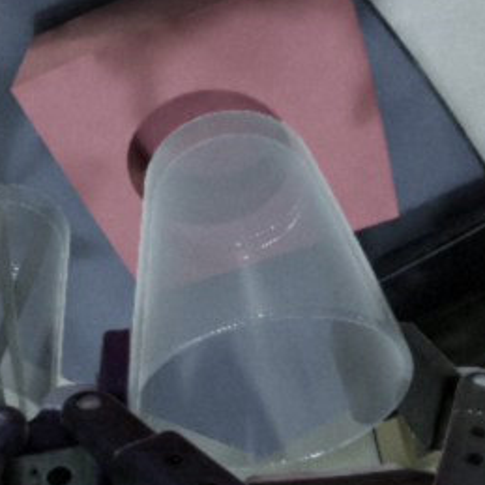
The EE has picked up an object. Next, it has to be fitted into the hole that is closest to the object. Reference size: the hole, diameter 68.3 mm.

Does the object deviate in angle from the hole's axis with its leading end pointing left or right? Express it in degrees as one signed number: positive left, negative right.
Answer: 1
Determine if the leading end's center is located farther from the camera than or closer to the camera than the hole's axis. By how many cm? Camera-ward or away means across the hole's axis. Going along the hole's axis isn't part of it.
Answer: Closer, 0.47 cm
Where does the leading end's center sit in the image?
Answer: (229, 182)
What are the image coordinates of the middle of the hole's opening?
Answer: (210, 162)
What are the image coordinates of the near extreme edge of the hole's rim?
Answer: (196, 90)
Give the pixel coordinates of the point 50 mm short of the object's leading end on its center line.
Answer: (249, 276)
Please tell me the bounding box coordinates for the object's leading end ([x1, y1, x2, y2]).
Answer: [146, 108, 311, 244]
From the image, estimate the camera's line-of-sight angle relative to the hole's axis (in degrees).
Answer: 35 degrees
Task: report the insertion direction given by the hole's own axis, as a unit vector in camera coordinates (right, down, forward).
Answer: [-0.01, -0.68, 0.73]
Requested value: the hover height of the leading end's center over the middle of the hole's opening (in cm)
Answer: 2.12 cm
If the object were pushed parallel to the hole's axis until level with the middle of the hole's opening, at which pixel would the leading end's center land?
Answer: (223, 151)
